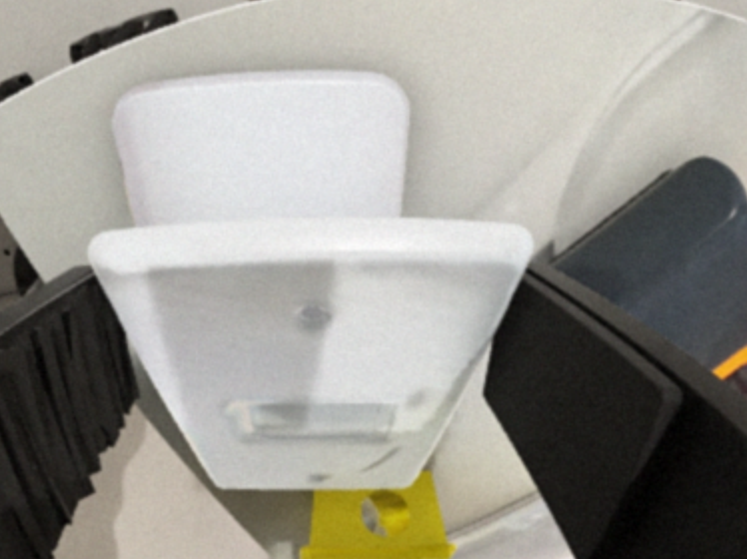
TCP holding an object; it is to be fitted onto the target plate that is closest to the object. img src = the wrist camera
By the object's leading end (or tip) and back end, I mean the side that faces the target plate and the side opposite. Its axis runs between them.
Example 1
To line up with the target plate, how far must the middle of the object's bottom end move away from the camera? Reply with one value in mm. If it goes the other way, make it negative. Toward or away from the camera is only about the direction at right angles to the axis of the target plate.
-10

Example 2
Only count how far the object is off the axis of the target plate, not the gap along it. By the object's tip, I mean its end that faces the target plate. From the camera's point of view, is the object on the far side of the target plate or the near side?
The far side

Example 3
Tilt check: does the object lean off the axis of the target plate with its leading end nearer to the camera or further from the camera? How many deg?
Nearer, 11°

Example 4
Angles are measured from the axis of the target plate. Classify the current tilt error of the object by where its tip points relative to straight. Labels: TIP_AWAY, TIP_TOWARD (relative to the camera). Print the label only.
TIP_TOWARD

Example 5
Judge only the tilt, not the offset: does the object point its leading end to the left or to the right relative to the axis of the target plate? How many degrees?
Left, 1°

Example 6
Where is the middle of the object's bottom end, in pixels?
(313, 401)

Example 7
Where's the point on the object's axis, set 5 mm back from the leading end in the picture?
(313, 419)

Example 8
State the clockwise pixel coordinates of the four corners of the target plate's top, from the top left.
(104, 97), (412, 81), (371, 424), (188, 424)

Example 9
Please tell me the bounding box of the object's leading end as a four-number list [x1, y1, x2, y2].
[83, 221, 539, 477]

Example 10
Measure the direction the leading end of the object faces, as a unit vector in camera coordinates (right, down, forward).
[0.00, -0.84, 0.55]

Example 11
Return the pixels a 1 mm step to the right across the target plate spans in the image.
3.7

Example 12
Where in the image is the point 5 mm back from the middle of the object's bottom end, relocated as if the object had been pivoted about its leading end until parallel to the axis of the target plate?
(313, 417)

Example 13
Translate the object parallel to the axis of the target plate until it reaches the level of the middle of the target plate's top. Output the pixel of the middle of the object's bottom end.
(312, 326)
